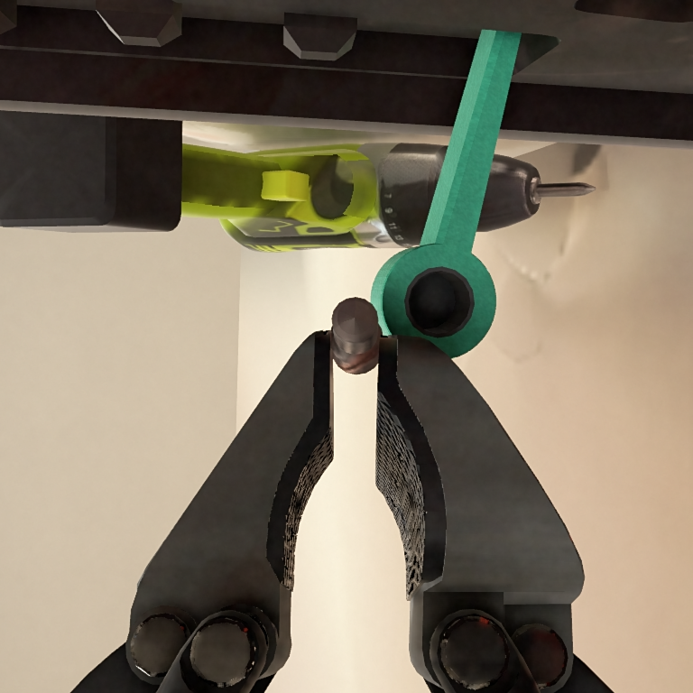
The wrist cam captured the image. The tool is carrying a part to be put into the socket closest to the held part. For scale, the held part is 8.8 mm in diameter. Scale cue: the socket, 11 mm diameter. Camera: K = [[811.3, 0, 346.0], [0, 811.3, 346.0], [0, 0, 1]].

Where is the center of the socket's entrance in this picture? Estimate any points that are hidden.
(439, 302)

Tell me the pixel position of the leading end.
(357, 351)

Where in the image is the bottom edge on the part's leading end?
(356, 376)

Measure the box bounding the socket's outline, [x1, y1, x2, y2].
[408, 270, 470, 333]

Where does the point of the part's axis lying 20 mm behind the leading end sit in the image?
(354, 318)

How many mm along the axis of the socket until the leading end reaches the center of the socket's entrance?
Hard to tell from nearly end-on: probably 0 to 11 mm. A side view would help.

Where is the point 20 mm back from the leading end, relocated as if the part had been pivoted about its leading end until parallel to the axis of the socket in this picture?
(370, 363)

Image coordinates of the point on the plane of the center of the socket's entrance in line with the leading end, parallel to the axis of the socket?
(356, 350)

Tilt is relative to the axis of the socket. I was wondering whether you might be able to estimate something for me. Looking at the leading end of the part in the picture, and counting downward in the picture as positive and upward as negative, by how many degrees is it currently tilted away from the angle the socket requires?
+20°

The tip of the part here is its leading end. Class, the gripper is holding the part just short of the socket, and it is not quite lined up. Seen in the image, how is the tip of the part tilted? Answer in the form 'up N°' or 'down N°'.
down 20°

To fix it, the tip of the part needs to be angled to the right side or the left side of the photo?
It needs to be angled to the left side.

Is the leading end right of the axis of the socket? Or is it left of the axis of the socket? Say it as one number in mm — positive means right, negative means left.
-15

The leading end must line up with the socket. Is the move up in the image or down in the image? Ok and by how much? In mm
up, 8 mm

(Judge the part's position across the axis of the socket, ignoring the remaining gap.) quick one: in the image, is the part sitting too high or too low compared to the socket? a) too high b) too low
b
